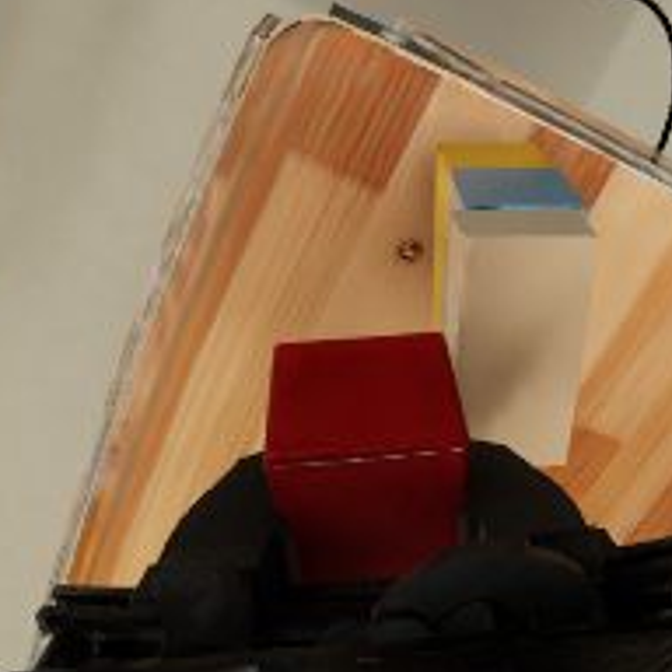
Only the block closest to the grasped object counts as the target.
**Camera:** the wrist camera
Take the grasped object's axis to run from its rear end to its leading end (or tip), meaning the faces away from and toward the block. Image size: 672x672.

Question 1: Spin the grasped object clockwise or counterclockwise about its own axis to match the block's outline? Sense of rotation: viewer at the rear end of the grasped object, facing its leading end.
Clockwise
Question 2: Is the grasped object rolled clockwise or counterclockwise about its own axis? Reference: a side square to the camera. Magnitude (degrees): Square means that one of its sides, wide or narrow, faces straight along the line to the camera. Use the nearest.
Counterclockwise, 2 deg
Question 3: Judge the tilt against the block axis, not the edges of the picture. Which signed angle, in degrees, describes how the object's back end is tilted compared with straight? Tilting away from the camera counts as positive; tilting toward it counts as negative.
+6°
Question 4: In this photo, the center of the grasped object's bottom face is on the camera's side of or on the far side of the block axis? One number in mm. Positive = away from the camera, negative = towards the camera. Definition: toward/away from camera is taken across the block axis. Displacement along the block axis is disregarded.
1.2
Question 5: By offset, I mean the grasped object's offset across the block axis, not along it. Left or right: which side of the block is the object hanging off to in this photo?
left
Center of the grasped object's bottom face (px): (373, 457)
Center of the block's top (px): (519, 363)
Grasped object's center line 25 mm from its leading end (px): (379, 557)
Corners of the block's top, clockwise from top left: (460, 236), (601, 235), (566, 466), (446, 472)
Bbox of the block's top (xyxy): [446, 235, 601, 472]
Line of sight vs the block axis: 34 deg
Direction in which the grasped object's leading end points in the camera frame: [-0.08, -0.45, 0.89]
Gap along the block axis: 21.1 mm
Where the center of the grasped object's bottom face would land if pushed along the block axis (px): (370, 397)
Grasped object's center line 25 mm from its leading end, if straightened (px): (377, 548)
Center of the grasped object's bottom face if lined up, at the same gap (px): (540, 420)
